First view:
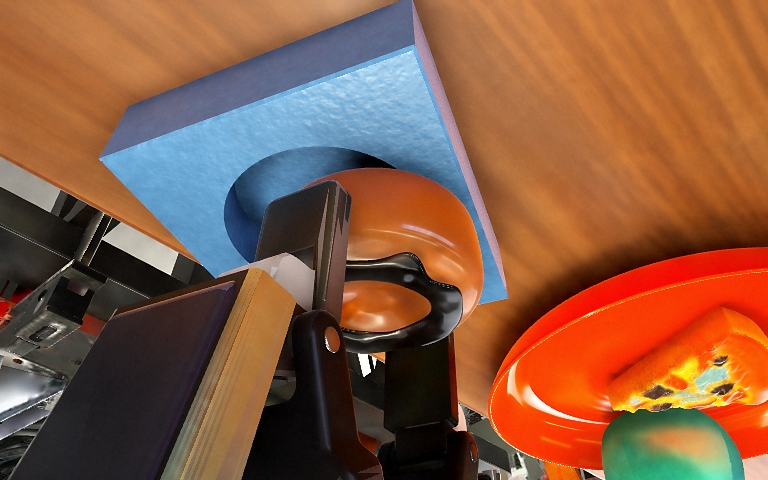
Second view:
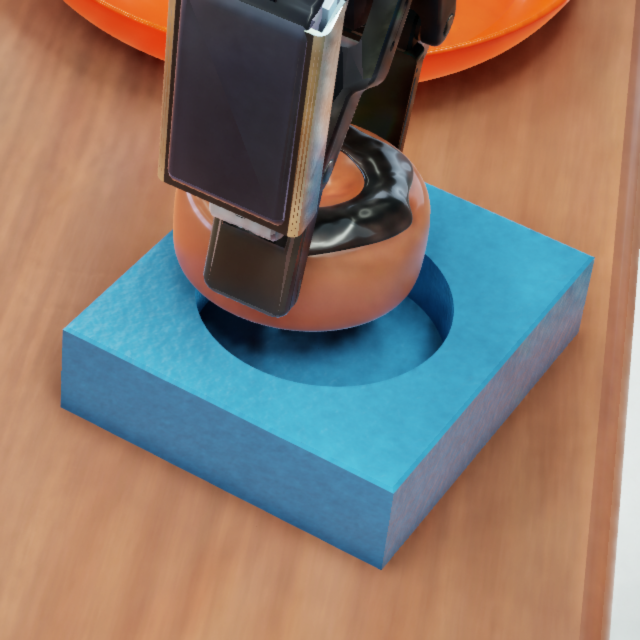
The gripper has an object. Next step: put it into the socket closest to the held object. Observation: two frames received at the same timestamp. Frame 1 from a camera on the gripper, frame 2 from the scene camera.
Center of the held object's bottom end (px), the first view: (373, 237)
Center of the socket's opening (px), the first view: (328, 229)
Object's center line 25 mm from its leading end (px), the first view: (374, 308)
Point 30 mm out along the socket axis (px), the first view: (320, 312)
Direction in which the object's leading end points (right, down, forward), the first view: [-0.02, -0.77, 0.64]
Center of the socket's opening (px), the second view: (324, 297)
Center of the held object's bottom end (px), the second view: (296, 258)
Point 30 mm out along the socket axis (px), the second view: (337, 198)
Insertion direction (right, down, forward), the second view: [-0.09, 0.74, 0.66]
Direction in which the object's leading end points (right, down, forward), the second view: [-0.12, 0.78, 0.62]
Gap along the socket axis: 2 mm
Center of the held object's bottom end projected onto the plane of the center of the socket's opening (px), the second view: (295, 263)
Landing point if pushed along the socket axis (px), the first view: (373, 232)
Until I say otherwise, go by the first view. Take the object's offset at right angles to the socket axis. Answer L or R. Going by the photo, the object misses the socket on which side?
R
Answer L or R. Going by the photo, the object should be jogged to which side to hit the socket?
L
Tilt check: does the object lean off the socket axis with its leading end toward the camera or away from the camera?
Toward
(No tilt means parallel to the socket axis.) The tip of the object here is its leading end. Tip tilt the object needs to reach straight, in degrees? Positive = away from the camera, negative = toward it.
+3.1°
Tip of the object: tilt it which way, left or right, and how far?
1.6° to the right
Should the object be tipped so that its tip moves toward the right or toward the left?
Its tip should move toward the right.
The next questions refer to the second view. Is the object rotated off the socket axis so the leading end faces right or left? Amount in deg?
Left, 1.5°
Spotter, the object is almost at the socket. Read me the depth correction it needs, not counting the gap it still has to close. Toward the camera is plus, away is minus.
+11 mm
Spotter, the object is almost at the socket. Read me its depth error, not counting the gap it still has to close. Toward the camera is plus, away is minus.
-11 mm
